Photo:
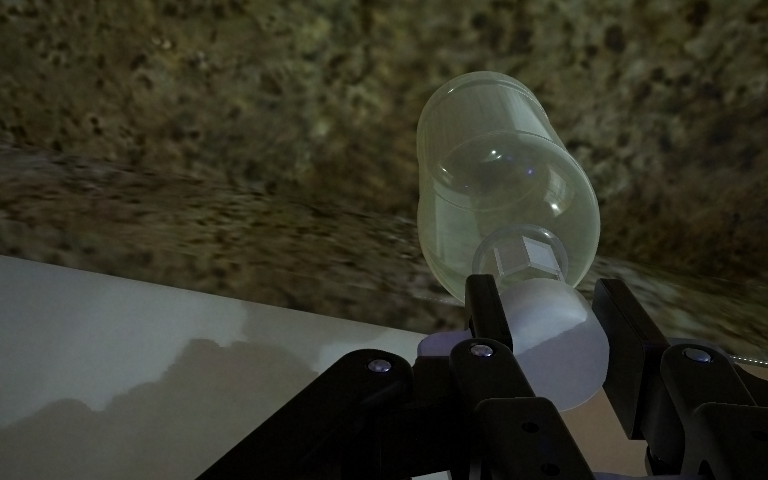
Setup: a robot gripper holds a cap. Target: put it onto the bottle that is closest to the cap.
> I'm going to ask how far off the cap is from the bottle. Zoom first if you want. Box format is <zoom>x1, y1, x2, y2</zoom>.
<zoom>420, 160, 640, 380</zoom>
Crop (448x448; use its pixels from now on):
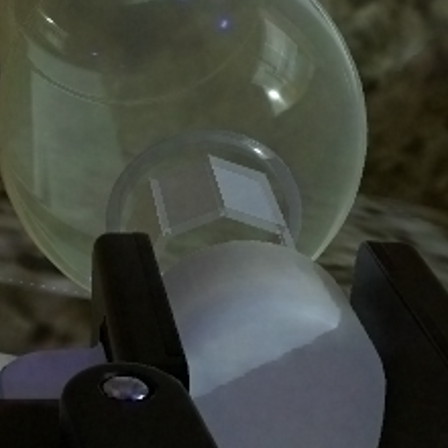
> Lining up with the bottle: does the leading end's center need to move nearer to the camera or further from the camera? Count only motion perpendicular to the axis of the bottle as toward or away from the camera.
nearer
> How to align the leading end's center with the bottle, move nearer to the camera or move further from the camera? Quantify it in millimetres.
1.6 mm nearer
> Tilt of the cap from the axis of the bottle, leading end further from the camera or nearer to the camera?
further
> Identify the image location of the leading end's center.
(241,344)
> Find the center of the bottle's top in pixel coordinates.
(221,282)
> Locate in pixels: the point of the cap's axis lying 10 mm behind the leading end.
(255,379)
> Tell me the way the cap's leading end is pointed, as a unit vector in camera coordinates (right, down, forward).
[0.05, -0.28, 0.96]
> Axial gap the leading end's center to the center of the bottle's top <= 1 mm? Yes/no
no
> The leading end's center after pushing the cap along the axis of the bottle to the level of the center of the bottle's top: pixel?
(226,291)
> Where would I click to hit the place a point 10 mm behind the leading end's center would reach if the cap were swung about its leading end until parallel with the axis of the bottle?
(255,391)
